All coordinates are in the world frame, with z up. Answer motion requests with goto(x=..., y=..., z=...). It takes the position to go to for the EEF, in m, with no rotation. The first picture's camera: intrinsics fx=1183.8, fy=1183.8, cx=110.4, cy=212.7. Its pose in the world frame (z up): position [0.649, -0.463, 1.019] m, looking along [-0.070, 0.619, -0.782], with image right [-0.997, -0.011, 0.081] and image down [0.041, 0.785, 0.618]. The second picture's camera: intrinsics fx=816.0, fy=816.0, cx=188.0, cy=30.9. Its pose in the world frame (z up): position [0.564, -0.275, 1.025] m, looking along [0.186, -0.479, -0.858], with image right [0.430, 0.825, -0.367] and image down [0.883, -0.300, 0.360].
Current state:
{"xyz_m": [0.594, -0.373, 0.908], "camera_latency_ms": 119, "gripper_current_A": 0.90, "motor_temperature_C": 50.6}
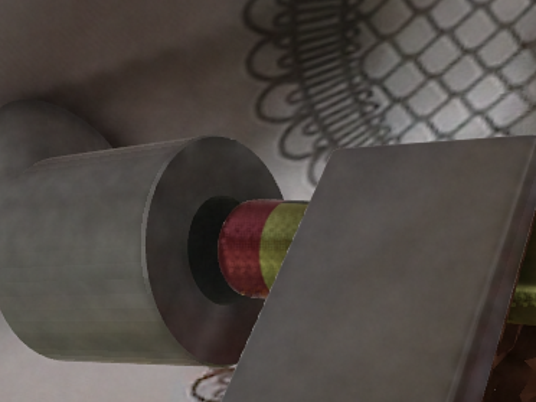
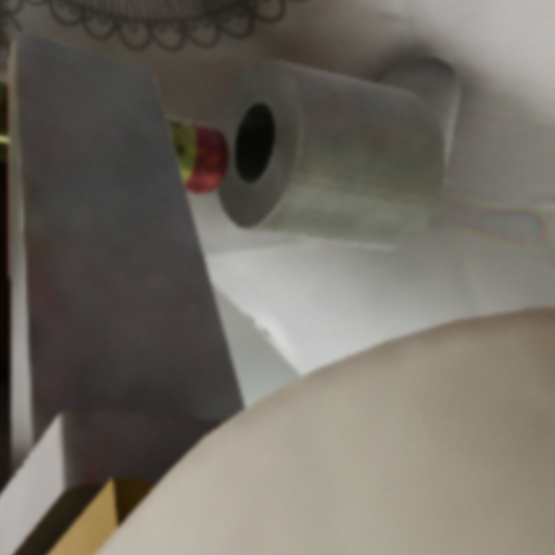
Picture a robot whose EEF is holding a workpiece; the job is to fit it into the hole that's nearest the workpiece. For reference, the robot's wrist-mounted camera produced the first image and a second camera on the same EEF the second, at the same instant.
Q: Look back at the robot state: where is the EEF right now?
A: [0.594, -0.373, 0.908]

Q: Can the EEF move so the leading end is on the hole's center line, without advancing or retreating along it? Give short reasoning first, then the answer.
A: Now at [0.594, -0.373, 0.908]
Move by [-0.004, 0.002, -0.003]
x: 0.594 - 0.004 = 0.590
y: -0.373 + 0.002 = -0.371
z: 0.908 - 0.003 = 0.905
Final answer: goto(x=0.590, y=-0.371, z=0.905)
